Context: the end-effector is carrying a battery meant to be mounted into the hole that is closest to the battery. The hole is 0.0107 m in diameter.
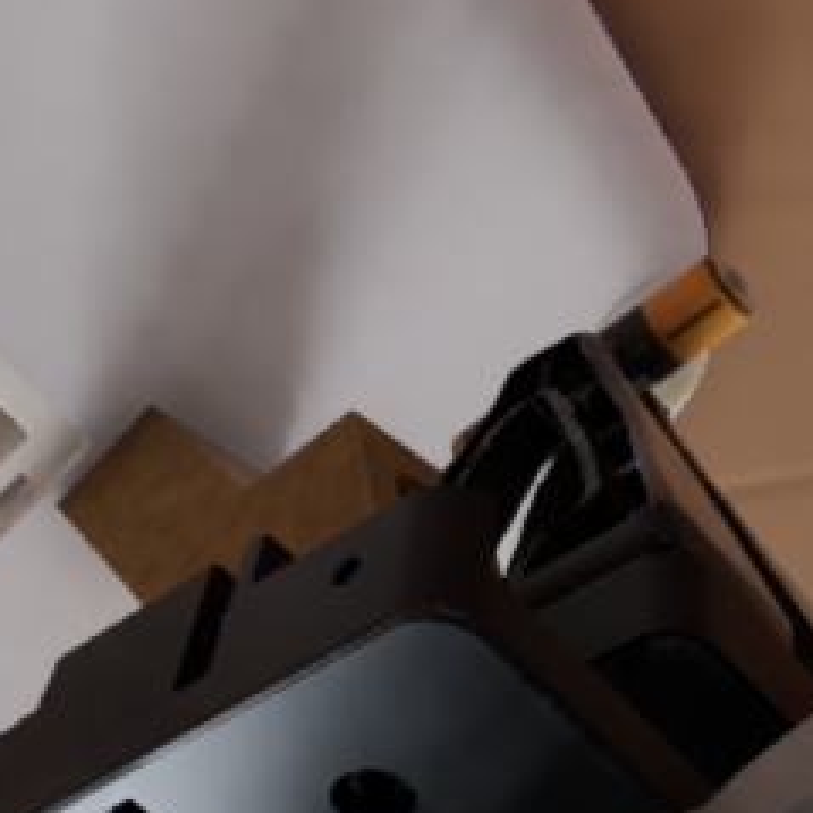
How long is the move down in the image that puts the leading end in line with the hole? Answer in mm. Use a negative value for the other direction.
-0.2
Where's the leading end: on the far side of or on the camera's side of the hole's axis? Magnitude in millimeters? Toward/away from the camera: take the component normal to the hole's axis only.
camera's side, 2.9 mm
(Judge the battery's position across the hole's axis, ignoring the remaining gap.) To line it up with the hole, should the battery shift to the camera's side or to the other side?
the other side
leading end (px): (473, 469)
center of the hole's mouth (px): (421, 505)
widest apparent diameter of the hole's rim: 78 px
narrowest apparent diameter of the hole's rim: 31 px
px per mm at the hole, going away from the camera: 2.9
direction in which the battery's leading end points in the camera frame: [-0.76, 0.57, 0.30]
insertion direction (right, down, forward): [-0.76, 0.58, 0.29]
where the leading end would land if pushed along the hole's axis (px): (415, 511)
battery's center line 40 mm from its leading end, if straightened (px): (709, 298)
